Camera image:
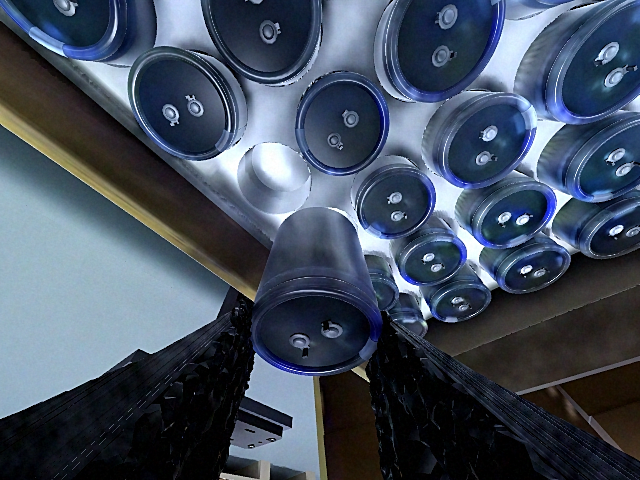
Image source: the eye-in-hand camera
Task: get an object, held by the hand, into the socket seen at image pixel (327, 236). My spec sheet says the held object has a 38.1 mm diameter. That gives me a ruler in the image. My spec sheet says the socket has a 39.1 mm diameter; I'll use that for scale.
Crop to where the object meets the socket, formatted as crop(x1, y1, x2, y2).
crop(130, 50, 490, 410)
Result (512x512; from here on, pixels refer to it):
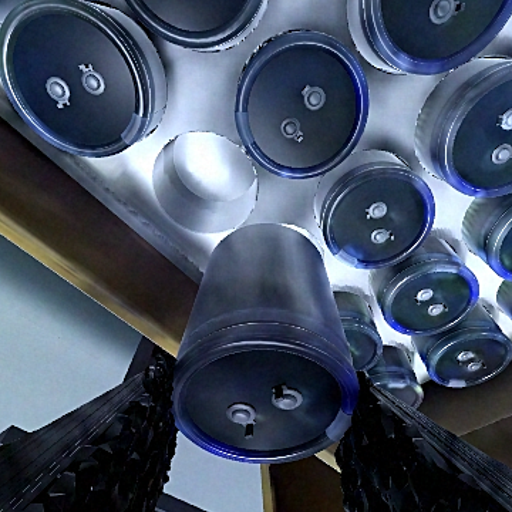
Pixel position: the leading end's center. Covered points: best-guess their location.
[266, 276]
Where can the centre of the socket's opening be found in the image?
[280, 265]
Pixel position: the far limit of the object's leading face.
[268, 322]
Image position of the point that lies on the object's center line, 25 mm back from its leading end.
[265, 327]
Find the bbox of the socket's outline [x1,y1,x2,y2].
[235, 224, 325, 300]
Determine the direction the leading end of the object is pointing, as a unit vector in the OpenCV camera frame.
[0.00, -0.51, 0.86]
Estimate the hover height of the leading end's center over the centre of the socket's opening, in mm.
33.4
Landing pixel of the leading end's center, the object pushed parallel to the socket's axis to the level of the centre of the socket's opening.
[266, 229]
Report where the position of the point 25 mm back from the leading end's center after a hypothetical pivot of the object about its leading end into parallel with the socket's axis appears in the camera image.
[266, 331]
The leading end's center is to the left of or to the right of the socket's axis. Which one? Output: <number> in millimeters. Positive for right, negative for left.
-5.4
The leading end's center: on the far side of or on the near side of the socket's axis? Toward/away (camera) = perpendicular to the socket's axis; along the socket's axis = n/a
near side
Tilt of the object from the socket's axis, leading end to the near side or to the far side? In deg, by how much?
4° to the far side
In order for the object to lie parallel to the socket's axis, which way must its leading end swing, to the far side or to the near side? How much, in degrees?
4° to the near side
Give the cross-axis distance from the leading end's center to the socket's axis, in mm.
18.5
